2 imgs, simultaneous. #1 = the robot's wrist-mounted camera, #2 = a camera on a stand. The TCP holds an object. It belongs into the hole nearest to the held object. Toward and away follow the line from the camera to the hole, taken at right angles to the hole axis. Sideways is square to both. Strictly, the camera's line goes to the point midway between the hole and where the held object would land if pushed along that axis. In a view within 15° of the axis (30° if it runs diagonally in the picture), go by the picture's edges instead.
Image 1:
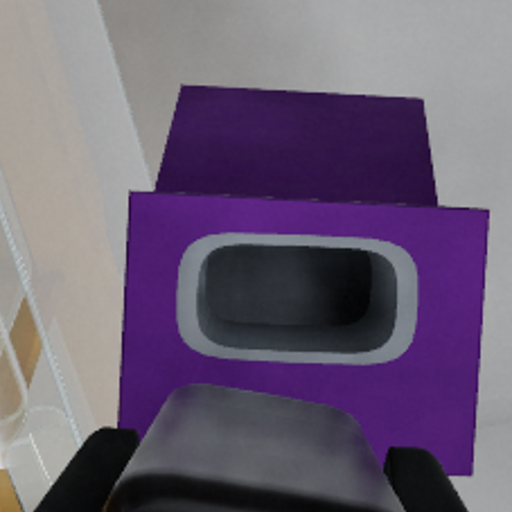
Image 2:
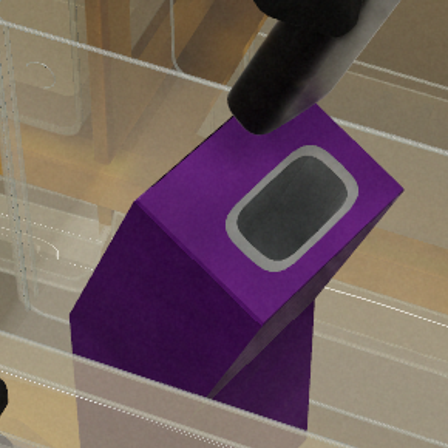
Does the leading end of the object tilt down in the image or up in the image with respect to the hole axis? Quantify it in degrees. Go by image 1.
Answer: 2° down
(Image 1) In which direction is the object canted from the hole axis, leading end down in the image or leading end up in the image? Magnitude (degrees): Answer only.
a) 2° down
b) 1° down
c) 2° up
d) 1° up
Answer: a
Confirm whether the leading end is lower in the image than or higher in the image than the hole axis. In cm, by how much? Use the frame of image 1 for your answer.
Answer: 1.2 cm lower
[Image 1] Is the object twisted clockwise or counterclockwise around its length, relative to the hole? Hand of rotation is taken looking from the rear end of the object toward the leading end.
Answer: Clockwise
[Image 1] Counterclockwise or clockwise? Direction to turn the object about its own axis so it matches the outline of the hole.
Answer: Counterclockwise
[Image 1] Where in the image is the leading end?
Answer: [259, 440]
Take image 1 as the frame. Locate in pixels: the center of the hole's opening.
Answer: [296, 298]
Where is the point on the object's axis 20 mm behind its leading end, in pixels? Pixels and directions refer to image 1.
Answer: [259, 472]
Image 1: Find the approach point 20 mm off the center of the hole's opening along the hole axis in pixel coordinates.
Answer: [303, 313]
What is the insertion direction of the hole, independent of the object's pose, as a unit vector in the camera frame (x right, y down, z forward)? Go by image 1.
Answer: [0.05, -0.06, 1.00]
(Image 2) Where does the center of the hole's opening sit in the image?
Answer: [292, 207]
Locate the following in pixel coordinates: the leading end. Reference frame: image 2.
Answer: [278, 94]
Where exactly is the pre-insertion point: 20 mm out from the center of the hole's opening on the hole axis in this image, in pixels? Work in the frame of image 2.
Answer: [337, 146]
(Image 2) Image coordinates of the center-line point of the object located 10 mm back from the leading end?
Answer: [302, 61]
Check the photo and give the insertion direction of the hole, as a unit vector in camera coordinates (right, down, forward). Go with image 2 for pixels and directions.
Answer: [-0.32, 0.37, 0.87]
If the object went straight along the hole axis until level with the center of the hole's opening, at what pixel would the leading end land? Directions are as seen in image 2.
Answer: [248, 140]
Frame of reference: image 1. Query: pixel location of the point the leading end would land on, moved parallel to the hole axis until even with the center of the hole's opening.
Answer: [258, 418]
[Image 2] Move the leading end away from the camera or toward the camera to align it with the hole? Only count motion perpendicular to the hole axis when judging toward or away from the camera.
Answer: Toward
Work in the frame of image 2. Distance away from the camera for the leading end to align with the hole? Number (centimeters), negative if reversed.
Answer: -0.5
